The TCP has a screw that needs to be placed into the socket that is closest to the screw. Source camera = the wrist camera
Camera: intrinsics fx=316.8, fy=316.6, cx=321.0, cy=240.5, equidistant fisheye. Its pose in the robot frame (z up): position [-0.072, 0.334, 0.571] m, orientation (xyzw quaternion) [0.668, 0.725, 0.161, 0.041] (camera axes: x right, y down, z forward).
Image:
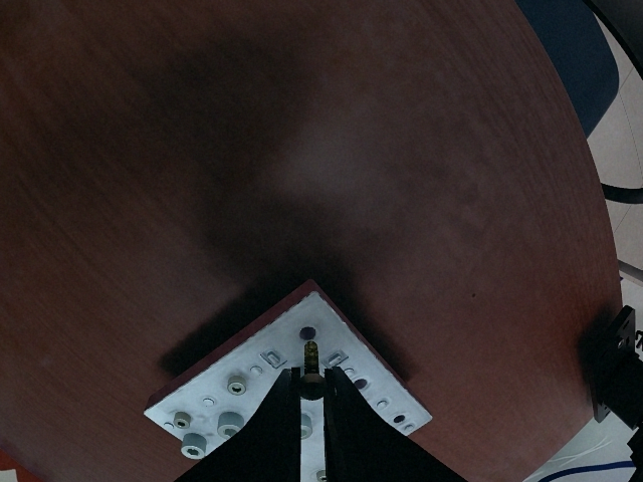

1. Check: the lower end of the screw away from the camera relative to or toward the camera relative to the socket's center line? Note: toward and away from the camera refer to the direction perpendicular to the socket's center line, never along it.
toward

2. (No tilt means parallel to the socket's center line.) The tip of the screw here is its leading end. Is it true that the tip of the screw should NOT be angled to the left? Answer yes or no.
no

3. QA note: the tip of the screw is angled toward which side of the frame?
Right

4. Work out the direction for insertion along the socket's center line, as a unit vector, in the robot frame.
[0.00, 0.00, -1.00]

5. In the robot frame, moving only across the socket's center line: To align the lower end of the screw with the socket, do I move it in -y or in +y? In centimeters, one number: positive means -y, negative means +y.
-0.04

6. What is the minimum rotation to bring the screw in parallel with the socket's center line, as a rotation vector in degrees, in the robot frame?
[-6, -1, 0]

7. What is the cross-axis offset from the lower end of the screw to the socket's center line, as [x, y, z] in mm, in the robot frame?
[2.7, 0.4, 0.0]

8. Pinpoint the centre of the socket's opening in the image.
(307, 334)

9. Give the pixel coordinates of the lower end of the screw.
(310, 344)

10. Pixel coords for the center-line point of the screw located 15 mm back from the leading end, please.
(311, 371)

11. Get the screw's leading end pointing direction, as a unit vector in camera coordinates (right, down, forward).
[-0.05, -0.30, 0.95]

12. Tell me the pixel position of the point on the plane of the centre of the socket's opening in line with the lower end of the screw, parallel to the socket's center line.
(307, 328)
